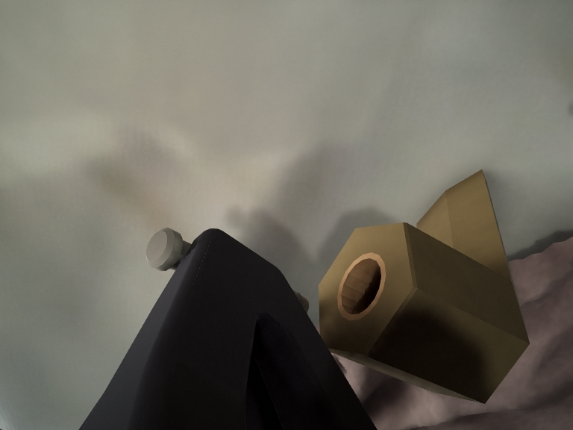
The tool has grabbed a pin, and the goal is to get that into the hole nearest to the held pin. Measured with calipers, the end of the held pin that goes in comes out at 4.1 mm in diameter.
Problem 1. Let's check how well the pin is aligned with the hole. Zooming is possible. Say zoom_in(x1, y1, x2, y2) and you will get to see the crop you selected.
zoom_in(190, 200, 400, 410)
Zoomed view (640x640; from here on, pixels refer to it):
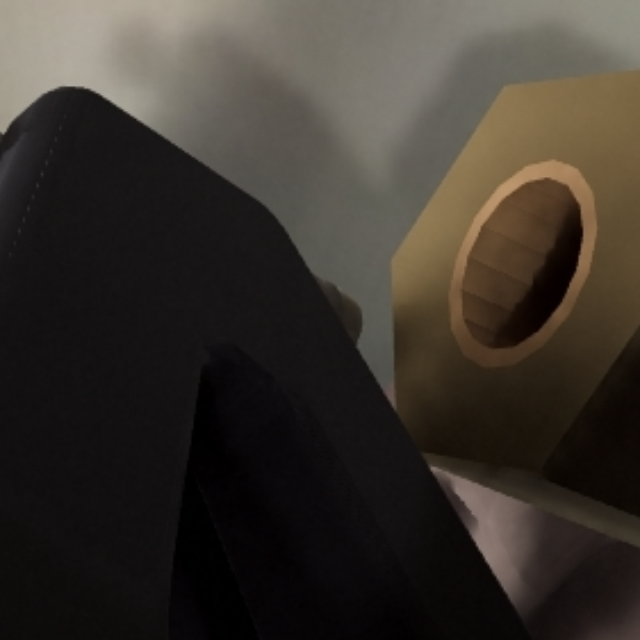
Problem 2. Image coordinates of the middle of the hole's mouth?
(519, 262)
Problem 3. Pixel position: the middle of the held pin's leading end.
(336, 327)
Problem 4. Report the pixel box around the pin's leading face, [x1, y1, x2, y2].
[307, 291, 365, 364]
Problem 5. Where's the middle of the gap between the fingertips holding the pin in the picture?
(130, 215)
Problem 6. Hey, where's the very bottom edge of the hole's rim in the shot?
(483, 347)
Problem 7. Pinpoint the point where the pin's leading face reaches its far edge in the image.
(311, 315)
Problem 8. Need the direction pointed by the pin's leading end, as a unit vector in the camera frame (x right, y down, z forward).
[0.64, 0.37, 0.67]
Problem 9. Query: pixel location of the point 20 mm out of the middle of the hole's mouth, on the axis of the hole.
(184, 105)
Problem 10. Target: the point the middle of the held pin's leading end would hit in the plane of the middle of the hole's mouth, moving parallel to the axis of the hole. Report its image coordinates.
(379, 346)
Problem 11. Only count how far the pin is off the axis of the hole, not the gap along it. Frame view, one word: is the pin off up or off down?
down
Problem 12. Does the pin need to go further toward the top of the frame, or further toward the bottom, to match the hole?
Further toward the top
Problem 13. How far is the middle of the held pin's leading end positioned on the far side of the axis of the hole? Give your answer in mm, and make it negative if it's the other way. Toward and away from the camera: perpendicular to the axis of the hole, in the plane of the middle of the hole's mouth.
8.9
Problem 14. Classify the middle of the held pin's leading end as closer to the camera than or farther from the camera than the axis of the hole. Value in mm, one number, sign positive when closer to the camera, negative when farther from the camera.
-8.9
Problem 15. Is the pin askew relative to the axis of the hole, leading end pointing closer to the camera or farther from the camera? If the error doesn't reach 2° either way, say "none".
farther
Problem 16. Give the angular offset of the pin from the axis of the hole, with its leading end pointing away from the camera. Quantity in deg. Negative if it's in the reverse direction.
17
